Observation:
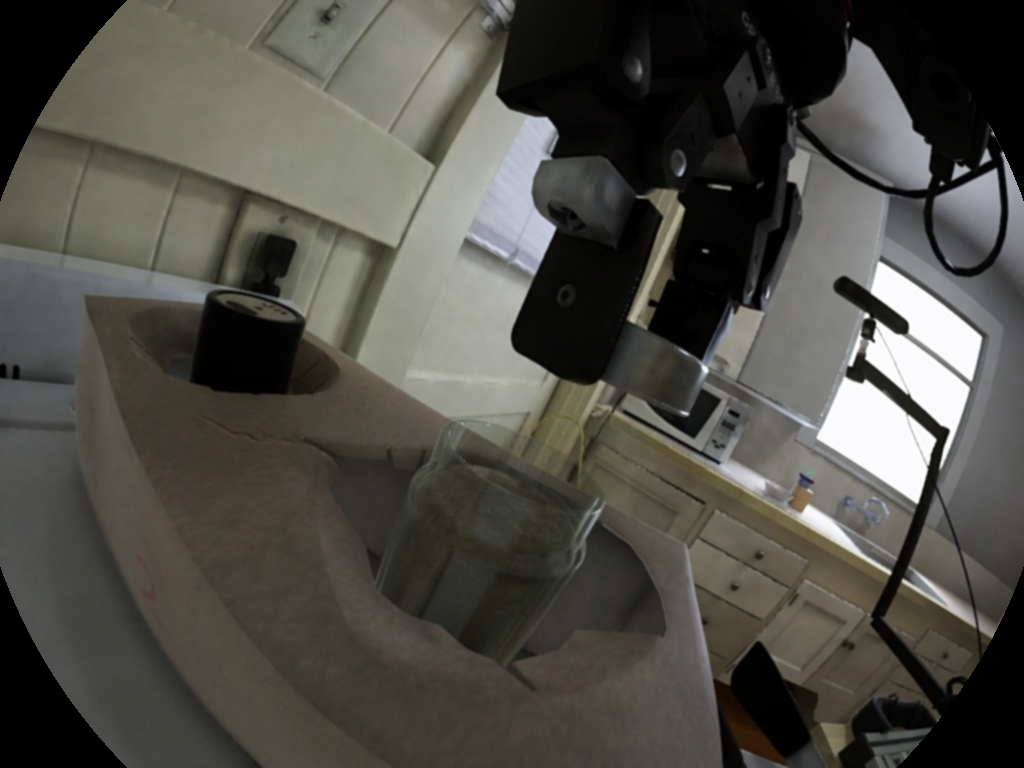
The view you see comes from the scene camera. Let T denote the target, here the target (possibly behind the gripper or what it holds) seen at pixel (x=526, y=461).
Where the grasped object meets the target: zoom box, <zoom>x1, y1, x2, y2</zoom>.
<zoom>340, 180, 790, 630</zoom>
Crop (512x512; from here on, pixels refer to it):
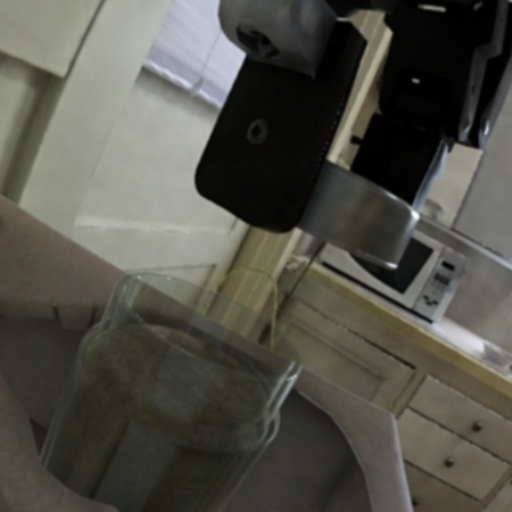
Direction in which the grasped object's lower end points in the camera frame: [-0.40, 0.90, 0.19]
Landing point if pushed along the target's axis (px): (261, 314)
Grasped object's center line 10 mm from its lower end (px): (324, 182)
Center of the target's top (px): (212, 319)
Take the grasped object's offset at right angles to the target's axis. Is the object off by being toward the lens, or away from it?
Away from the lens, 18.4 mm.
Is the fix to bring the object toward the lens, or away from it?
Toward the lens, 18.4 mm.
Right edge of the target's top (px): (304, 364)
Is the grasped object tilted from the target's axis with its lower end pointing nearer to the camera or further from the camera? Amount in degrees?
1.1° further
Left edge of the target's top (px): (124, 274)
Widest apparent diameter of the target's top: 205 px
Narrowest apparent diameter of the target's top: 71 px
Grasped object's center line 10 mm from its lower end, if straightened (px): (324, 182)
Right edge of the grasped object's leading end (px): (392, 267)
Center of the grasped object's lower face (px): (305, 223)
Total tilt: 1.1°
